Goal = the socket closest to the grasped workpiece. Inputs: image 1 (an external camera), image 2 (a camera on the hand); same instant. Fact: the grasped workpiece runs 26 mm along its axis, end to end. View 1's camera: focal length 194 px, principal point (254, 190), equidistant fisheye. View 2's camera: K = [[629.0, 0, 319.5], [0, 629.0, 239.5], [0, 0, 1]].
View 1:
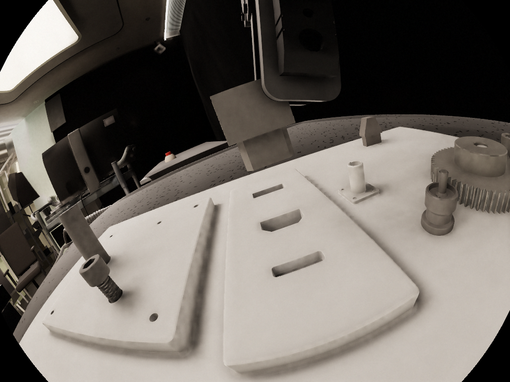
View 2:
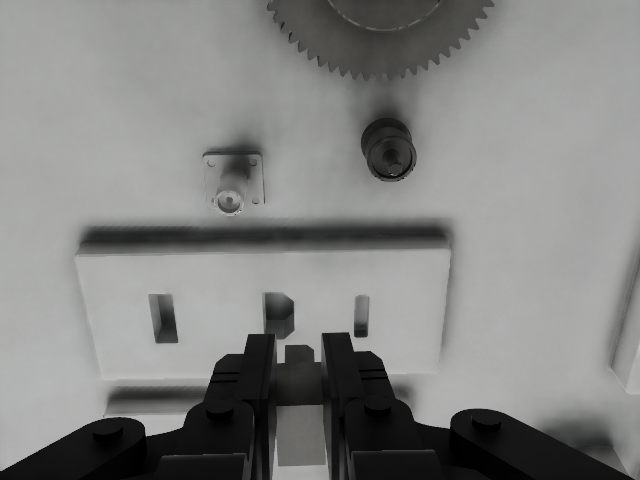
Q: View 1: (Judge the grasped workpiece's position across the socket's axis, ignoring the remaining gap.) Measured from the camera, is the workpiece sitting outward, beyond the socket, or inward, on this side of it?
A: Inward
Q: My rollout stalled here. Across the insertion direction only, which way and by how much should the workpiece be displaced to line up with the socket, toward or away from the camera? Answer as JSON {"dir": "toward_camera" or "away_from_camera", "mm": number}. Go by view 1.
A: {"dir": "away_from_camera", "mm": 7}
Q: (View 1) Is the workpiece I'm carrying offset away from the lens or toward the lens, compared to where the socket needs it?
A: It's offset toward the lens.
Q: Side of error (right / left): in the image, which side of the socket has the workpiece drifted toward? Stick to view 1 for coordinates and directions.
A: Right
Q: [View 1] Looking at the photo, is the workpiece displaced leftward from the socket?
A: No
